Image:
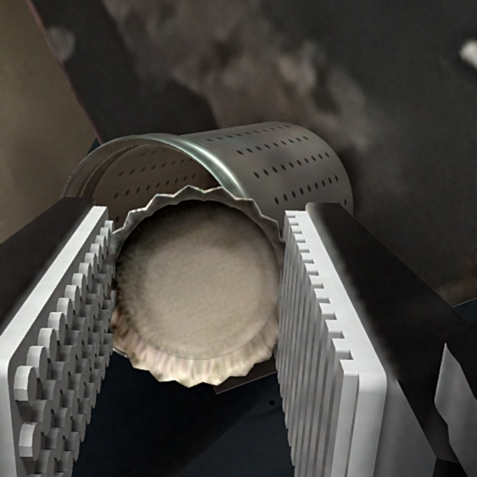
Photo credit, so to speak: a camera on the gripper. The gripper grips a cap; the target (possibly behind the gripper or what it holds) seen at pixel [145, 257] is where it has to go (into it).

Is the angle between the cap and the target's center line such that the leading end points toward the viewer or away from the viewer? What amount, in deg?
away, 24°
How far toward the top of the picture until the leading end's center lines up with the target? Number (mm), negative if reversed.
+6.4
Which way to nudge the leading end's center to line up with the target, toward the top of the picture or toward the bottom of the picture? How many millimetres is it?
up, 6.4 mm
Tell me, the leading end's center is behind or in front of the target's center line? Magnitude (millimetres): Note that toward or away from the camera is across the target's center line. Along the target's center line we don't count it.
in front, 10.8 mm
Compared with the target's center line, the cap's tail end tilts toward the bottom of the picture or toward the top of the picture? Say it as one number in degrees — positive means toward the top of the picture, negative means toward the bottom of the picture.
-13
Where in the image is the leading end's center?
(196, 280)
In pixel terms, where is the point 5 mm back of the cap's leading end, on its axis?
(196, 290)
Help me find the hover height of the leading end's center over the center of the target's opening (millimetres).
5.4 mm
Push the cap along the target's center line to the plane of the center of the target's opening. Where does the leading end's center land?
(213, 272)
